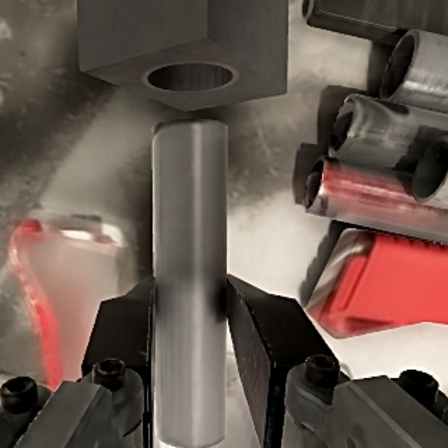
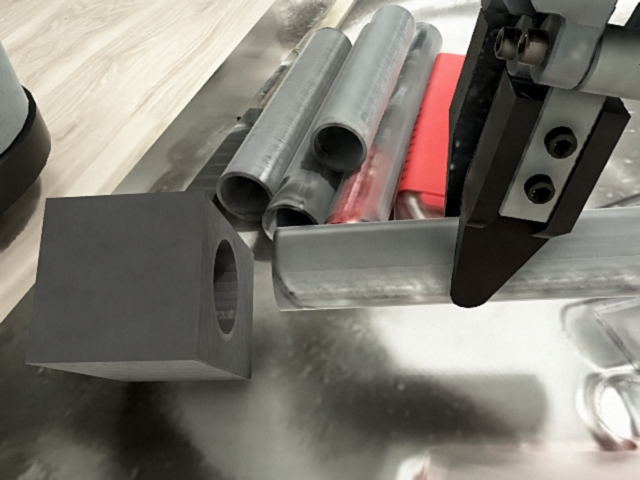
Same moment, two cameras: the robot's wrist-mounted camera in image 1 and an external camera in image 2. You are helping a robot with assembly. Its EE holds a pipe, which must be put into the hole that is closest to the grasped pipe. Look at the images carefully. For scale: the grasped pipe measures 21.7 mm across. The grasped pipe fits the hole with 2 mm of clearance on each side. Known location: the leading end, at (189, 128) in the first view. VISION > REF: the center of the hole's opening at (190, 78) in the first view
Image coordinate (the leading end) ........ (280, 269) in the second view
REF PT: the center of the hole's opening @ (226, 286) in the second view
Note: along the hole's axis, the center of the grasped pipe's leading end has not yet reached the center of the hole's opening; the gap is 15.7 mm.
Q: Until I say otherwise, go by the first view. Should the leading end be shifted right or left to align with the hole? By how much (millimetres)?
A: 0.3 mm right
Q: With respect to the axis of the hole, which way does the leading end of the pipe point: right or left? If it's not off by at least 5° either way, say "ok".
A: ok
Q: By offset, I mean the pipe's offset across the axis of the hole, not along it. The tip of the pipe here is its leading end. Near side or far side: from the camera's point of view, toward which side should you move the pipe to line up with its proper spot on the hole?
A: Far side
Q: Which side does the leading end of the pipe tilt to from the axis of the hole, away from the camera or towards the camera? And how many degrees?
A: 1° away
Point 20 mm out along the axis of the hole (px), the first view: (190, 147)
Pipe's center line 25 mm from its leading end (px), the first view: (189, 215)
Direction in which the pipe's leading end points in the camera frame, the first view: [-0.01, -1.00, -0.09]
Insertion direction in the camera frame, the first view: [-0.02, -0.99, -0.11]
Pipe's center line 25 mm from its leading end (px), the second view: (376, 264)
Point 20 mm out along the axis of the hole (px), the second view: (299, 284)
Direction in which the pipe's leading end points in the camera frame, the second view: [-0.99, 0.05, 0.13]
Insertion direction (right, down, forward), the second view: [-0.99, 0.04, 0.11]
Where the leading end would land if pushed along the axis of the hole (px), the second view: (221, 271)
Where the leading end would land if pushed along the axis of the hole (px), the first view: (189, 71)
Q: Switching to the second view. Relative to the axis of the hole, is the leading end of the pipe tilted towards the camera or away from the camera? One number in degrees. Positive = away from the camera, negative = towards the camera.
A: 1
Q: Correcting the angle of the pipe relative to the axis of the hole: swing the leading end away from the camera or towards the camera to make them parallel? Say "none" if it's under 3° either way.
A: none
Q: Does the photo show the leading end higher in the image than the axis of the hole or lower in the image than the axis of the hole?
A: Higher
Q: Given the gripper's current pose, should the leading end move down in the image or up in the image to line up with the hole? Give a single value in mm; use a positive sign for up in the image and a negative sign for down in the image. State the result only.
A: -4.2
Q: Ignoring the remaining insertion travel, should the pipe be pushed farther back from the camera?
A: Yes.
